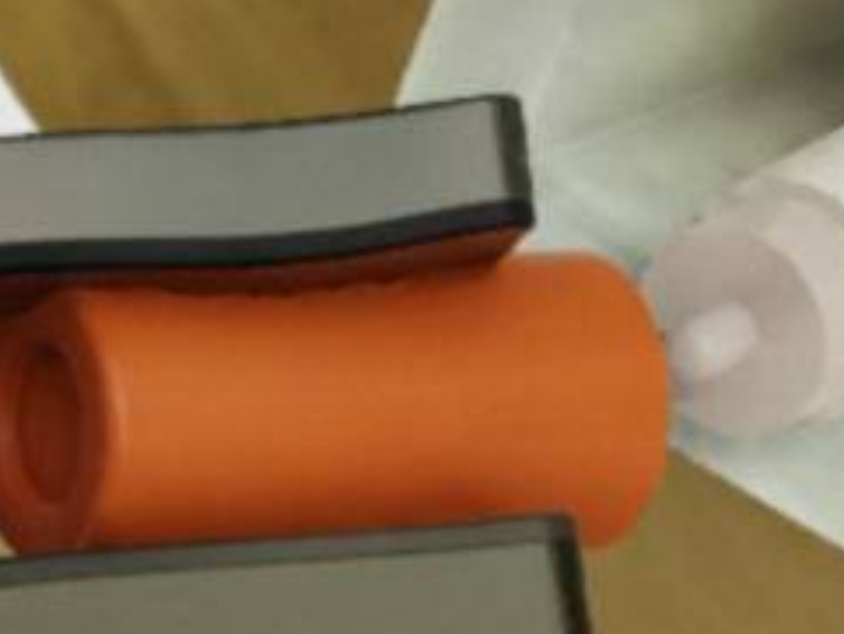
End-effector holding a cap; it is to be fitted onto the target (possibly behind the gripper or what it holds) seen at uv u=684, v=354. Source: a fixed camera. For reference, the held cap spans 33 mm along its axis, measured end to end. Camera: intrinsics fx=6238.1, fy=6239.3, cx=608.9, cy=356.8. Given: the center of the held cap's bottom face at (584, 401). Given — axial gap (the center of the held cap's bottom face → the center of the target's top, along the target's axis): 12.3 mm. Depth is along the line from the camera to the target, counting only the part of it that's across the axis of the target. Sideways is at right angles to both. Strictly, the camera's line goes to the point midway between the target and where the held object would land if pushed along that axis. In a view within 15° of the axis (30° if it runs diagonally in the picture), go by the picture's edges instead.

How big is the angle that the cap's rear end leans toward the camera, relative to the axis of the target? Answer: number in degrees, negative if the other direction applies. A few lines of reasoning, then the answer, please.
Leading end at (584, 401)
30 mm back along its center line: (86, 422)
If it were straight, that would be at (318, 523)
The difference has a component of 213.2 px away from the camera
At about 17.53 px/mm, that's 213.2 / 17.53 = 12.2 mm
Its rear end leans asin(12.2 / 30) = 24° that way, so its leading end points toward the camera
Answer: -24
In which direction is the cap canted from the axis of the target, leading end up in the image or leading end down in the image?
Down
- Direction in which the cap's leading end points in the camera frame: [0.82, -0.03, 0.57]
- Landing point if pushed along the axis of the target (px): (681, 356)
